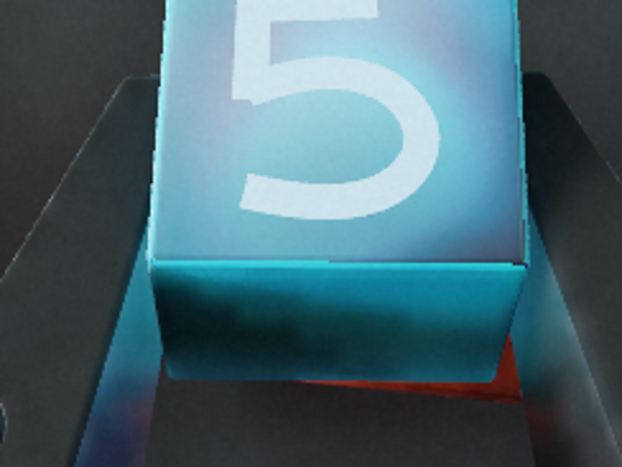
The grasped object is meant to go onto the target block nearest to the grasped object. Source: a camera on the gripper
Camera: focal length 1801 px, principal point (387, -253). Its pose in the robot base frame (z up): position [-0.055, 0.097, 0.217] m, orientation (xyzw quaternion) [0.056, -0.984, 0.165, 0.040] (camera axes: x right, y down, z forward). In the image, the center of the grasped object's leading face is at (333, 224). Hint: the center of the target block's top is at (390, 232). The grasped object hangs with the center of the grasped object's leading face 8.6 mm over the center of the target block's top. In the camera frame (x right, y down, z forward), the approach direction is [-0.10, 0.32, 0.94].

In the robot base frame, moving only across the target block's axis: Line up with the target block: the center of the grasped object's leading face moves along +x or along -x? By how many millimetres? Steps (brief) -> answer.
Move right ≈ 6.3 mm, along [-1.00, -0.10, 0.00]
Move toward the bottom of the picture ≈ 0.2 mm, along [-0.10, 1.00, 0.00]
x: 6.3 × -1.0 + 0.2 × -0.1 = -6.3 mm
=> -x, 6.3 mm
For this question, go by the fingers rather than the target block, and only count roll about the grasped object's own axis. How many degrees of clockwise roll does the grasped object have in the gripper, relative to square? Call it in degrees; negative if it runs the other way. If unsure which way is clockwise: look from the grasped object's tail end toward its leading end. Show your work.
Across its leading end, its midline runs from (177, 222) to (489, 226)
Square in the fingers, that would run from (176, 226) to (489, 222)
So it's rolled about 2° clockwise
=> 2
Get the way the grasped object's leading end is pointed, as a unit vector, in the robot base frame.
[-0.08, 0.29, -0.95]
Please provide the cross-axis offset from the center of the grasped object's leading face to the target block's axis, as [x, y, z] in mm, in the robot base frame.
[-6.3, -0.5, 0.0]
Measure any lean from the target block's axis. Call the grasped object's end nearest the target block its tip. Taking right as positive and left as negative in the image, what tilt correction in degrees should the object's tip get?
-3°
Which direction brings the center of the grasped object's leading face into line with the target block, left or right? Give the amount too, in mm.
right, 6.3 mm
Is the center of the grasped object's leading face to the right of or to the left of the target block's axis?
left
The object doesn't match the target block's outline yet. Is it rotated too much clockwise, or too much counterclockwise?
It's rotated too much counterclockwise.
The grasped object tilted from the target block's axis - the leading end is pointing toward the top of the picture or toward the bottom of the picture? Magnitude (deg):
down, 17°
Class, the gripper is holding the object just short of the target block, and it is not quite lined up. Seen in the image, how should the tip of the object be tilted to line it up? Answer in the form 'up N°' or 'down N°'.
up 17°
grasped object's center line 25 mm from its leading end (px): (340, 113)
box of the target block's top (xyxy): [221, 65, 549, 407]
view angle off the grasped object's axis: 21°
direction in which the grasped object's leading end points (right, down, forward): [-0.05, 0.59, 0.81]
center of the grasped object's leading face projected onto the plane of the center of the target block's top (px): (327, 230)
